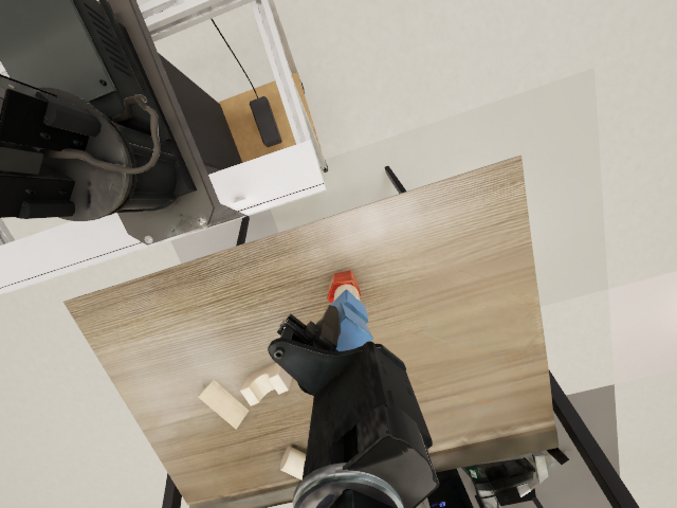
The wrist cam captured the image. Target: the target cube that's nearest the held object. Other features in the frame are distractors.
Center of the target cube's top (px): (346, 321)
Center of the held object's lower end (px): (342, 324)
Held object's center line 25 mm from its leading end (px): (346, 339)
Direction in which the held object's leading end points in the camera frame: [-0.12, -0.16, 0.98]
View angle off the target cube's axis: 29°
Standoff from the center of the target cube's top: 6 mm
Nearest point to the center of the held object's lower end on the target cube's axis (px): (347, 324)
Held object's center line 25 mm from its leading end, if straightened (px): (341, 341)
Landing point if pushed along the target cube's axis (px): (342, 320)
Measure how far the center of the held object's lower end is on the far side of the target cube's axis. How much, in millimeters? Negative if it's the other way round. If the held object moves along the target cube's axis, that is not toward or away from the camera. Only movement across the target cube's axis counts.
-1
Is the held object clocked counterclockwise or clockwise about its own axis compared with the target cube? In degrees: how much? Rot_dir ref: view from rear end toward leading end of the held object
Counterclockwise, 1°
